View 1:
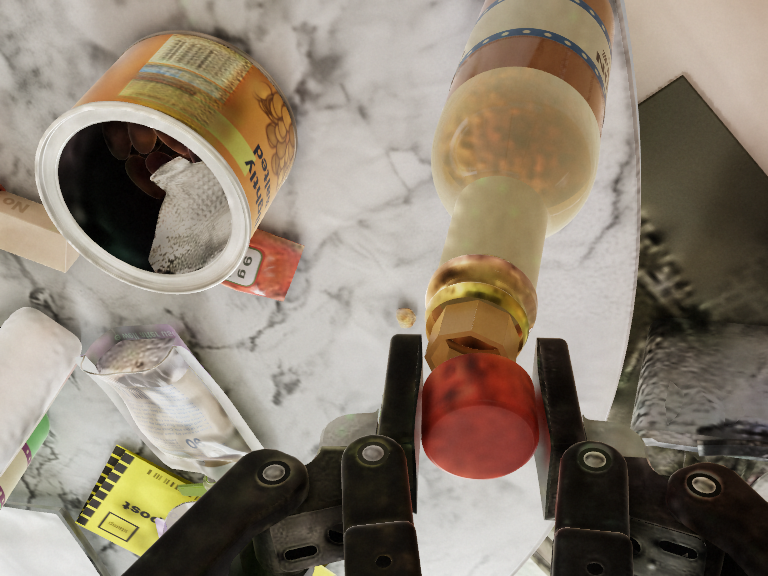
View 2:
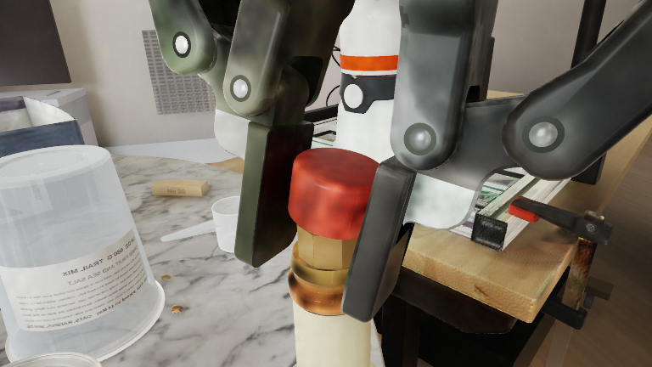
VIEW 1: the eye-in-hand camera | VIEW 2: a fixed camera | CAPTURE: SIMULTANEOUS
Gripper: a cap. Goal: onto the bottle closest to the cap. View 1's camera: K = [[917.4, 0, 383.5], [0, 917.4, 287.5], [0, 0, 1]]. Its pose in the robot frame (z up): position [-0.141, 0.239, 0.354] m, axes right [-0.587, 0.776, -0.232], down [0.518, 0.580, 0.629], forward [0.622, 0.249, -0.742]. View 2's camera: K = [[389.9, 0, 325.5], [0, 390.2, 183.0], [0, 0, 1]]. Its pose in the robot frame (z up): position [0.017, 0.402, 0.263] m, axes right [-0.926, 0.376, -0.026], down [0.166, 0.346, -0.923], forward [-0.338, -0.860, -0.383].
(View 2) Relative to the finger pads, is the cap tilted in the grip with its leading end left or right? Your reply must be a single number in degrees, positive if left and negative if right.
2

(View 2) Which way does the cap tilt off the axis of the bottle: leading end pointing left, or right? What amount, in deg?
11° left

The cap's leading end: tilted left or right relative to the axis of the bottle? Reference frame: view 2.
left

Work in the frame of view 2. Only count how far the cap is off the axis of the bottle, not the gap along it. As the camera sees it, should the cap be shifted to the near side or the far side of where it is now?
the far side

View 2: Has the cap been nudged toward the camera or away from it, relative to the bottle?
Toward it

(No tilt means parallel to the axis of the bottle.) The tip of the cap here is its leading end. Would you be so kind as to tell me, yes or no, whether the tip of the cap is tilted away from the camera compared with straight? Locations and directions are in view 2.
Yes

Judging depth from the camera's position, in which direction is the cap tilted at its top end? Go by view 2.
Toward the camera's position

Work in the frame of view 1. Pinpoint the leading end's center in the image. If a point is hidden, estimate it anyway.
[478, 394]

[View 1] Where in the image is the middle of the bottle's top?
[468, 363]

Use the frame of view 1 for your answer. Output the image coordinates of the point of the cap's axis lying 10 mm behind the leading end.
[480, 428]

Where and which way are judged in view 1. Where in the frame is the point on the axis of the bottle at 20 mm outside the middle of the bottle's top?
[452, 432]

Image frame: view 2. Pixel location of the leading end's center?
[333, 212]

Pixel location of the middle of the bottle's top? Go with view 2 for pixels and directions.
[331, 219]

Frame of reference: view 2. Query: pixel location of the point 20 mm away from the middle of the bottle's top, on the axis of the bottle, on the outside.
[330, 151]

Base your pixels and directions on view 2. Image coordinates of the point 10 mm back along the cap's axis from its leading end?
[340, 179]

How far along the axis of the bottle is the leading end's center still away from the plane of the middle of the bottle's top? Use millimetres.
4.7 mm

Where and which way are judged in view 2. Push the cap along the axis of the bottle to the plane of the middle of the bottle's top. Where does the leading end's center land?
[333, 228]

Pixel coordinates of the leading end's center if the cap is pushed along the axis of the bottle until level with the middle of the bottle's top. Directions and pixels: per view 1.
[481, 379]

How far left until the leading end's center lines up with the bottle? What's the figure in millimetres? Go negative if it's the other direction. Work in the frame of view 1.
3.4
